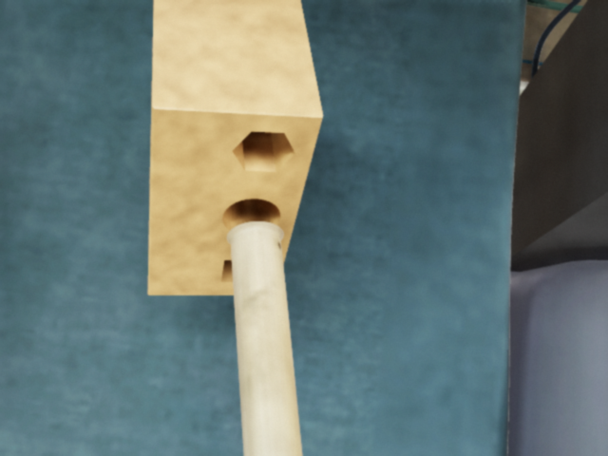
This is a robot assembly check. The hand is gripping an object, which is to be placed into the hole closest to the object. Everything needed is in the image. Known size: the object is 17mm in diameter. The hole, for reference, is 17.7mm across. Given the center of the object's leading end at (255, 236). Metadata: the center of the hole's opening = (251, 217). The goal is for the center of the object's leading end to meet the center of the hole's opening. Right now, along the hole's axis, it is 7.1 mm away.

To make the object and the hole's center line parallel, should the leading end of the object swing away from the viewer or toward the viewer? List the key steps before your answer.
Leading end at (255, 236)
50 mm back along its center line: (267, 398)
If it were straight, that would be at (270, 389)
The difference has a component of 9.9 px away from the viewer
At about 1.68 px/mm, that's 9.9 / 1.68 = 5.9 mm
Its rear end leans asin(5.9 / 50) = 7° that way, so its leading end points toward the viewer
Final answer: Away
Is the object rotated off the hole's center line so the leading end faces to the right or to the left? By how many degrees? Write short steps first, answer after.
Leading end at (255, 236)
50 mm back along its center line: (267, 398)
If it were straight, that would be at (270, 389)
The difference has a component of 3.2 px to the left
At about 3.84 px/mm, that's 3.2 / 3.84 = 0.8 mm
Its rear end leans asin(0.8 / 50) = 1° that way, so its leading end points to the right
Final answer: 1 degree right
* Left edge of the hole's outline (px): (222, 220)
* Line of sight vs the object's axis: 59 degrees
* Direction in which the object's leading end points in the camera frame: [-0.10, -0.85, 0.52]
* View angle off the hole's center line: 51 degrees
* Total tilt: 7 degrees
